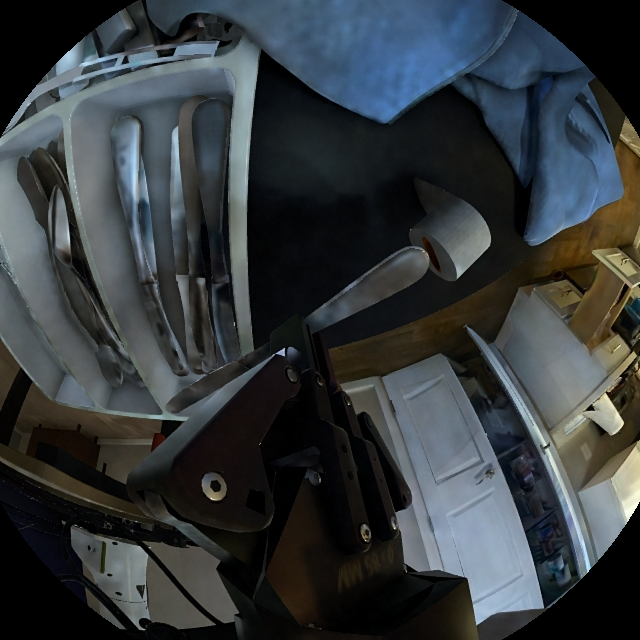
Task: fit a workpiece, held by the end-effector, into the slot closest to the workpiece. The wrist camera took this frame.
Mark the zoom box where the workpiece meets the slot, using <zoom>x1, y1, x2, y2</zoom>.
<zoom>280, 160, 510, 390</zoom>
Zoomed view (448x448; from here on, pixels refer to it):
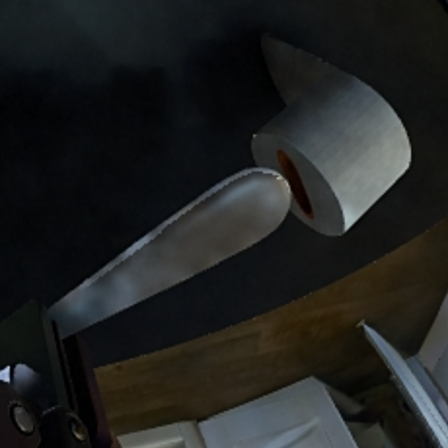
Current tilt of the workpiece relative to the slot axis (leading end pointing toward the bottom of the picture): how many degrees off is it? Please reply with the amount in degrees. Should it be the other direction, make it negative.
11
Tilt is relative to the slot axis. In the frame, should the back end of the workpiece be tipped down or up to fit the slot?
down
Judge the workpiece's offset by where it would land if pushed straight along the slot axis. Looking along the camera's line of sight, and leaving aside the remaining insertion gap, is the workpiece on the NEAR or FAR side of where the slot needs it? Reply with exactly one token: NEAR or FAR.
NEAR
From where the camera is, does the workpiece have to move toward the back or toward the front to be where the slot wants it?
back
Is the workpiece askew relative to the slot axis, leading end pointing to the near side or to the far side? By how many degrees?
12° to the near side
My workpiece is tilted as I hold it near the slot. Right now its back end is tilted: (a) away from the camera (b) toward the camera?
a
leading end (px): (287, 184)
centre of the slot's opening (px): (296, 185)
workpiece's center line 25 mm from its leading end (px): (201, 236)
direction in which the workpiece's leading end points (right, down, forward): [0.81, -0.49, -0.32]
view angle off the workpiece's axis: 80°
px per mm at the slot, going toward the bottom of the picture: 3.6
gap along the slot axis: 8.8 mm
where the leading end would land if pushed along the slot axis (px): (311, 163)
